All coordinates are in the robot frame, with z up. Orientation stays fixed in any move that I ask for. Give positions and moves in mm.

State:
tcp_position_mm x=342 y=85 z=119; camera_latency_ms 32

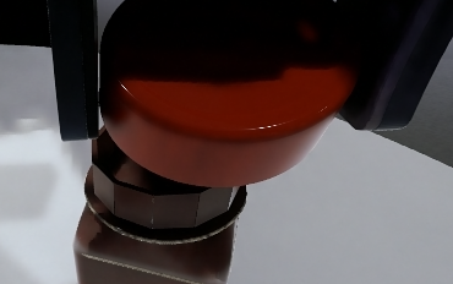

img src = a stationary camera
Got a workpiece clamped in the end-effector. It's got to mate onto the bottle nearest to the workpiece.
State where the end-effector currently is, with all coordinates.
x=342 y=85 z=119
